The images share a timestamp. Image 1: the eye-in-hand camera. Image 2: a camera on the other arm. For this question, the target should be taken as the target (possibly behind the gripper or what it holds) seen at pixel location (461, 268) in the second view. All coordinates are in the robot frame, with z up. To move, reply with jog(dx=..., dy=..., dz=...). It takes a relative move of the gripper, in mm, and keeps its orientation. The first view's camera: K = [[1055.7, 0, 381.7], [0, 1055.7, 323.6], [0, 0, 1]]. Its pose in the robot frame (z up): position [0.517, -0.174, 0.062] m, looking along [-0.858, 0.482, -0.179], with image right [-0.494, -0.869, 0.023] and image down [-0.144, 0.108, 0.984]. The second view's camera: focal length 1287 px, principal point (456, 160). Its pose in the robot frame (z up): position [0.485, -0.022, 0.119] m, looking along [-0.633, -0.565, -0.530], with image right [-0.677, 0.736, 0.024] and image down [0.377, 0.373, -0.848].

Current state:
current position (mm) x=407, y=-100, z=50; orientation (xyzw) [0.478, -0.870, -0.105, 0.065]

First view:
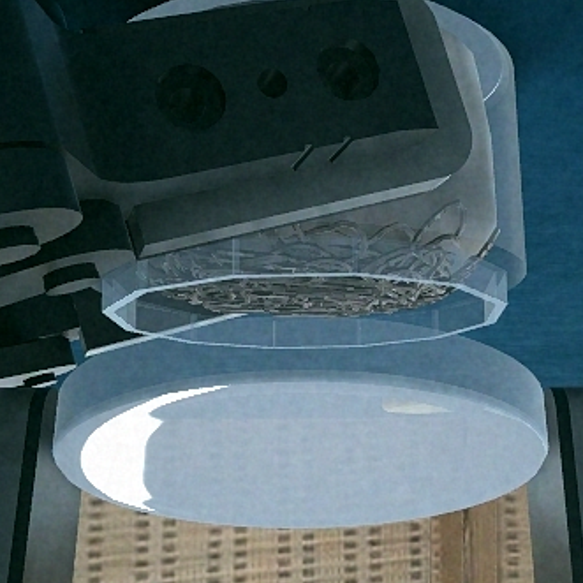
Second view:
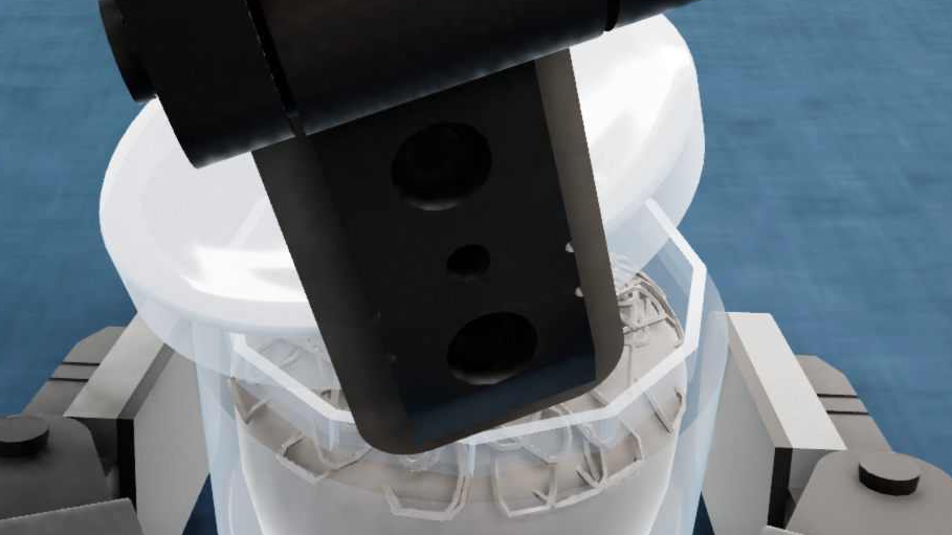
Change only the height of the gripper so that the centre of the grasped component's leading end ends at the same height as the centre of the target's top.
jog(dx=0, dy=0, dz=-14)
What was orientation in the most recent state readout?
[0.478, -0.870, -0.105, 0.065]
